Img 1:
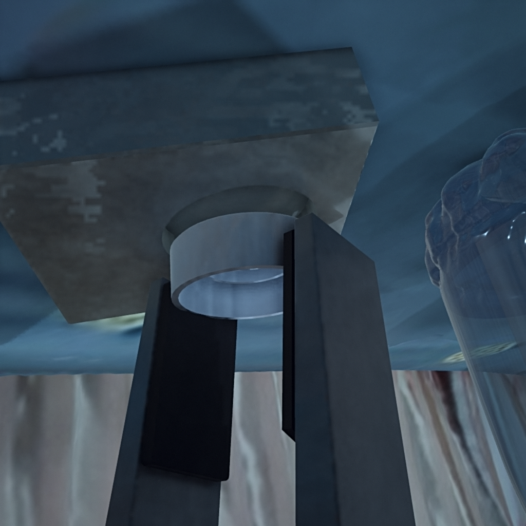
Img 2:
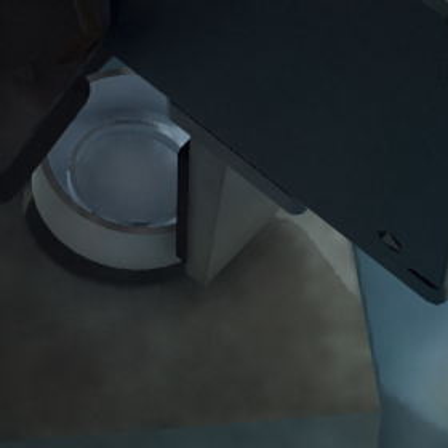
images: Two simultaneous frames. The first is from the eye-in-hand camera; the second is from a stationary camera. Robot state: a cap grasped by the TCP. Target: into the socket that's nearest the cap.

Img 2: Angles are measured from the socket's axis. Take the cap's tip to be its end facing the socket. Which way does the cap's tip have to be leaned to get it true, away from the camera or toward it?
Toward
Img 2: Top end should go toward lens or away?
away
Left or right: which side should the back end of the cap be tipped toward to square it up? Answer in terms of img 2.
Left
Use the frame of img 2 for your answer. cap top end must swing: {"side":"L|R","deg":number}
{"side":"L","deg":6}
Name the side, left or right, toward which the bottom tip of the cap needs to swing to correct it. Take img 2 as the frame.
right
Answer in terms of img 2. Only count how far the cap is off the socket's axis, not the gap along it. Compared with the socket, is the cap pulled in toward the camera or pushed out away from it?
Pushed out
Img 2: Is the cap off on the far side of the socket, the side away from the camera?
Yes
